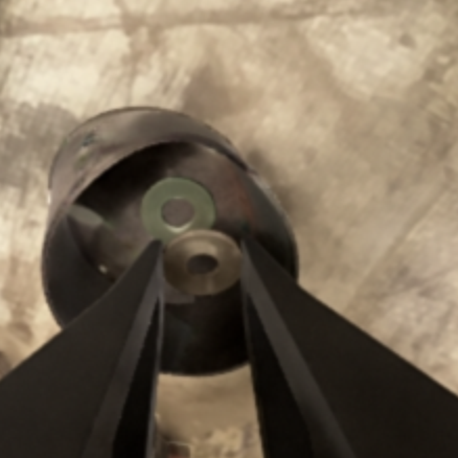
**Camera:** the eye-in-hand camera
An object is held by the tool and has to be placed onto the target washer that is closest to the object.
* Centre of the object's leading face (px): (202, 261)
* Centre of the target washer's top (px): (178, 213)
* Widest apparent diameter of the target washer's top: 76 px
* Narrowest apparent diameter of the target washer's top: 69 px
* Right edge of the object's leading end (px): (243, 261)
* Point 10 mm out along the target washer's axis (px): (177, 227)
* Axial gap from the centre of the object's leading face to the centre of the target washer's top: 0.026 m
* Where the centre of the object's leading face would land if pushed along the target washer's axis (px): (200, 218)
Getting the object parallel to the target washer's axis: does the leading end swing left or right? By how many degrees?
Right, 1°
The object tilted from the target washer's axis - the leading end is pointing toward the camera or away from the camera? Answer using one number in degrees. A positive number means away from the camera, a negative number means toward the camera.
-12
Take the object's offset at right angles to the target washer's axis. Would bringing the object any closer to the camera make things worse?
No
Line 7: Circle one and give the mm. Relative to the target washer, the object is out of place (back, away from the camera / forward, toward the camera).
Back, away from the camera, 2 mm
